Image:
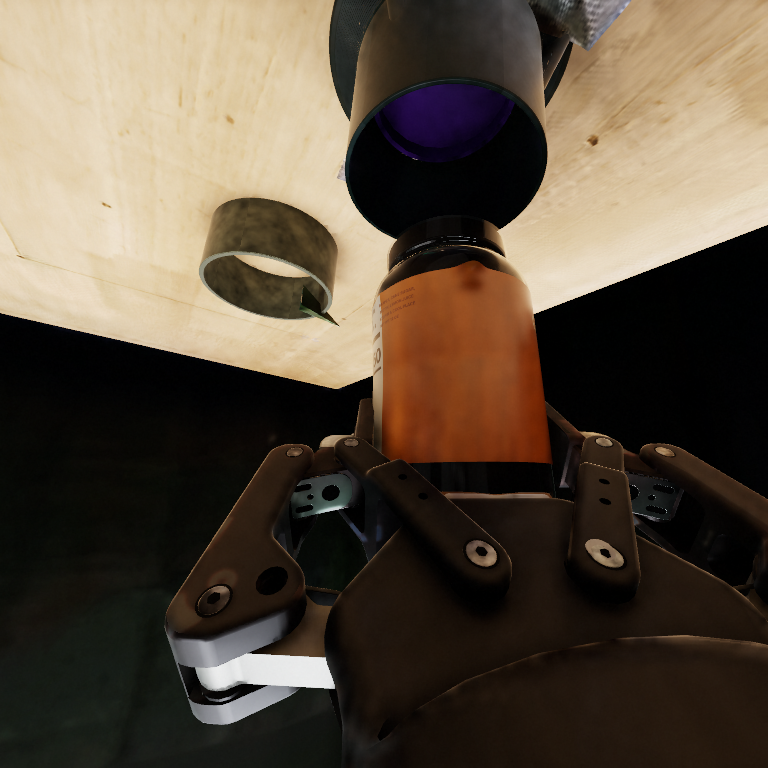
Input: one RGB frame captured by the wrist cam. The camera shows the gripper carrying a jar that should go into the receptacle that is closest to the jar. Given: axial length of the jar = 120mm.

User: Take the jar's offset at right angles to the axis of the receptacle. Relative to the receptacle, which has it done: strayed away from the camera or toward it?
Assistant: away
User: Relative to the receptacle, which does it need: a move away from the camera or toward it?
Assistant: toward
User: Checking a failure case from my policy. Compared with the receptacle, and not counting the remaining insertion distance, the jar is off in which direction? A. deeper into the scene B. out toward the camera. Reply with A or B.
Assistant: A
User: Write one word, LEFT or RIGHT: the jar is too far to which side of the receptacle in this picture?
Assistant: RIGHT
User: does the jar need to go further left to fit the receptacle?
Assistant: yes
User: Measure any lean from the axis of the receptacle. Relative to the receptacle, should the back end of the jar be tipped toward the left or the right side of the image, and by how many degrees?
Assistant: Toward the left side, 4 degrees
